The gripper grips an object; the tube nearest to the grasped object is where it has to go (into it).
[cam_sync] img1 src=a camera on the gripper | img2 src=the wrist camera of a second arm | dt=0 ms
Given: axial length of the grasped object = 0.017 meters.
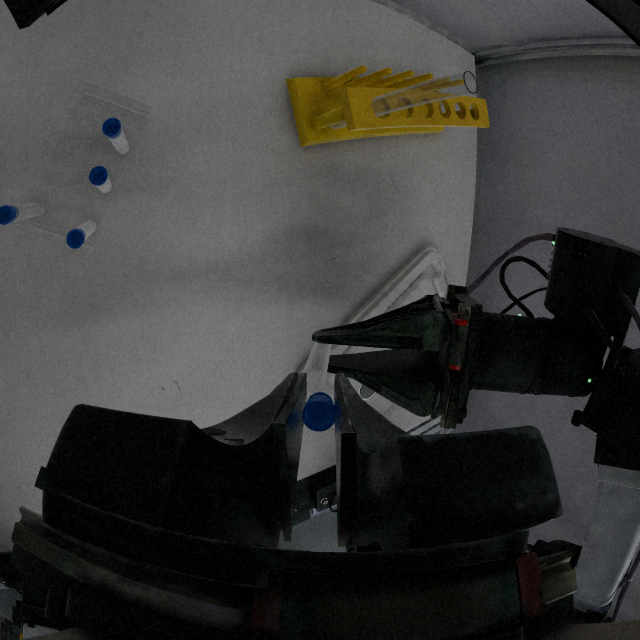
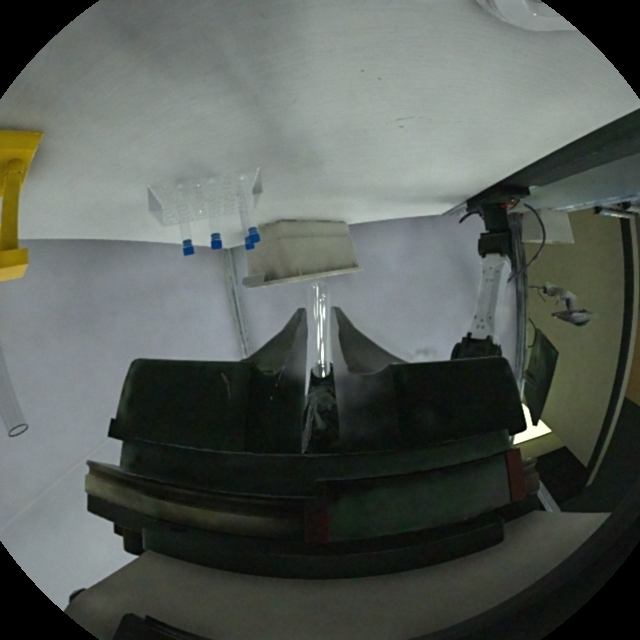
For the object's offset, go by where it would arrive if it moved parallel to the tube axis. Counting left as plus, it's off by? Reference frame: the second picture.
-3.5 mm
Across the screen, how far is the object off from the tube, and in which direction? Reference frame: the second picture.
3.5 mm to the right
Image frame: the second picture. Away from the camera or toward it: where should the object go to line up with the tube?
Away from it
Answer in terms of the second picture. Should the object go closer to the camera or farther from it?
Farther
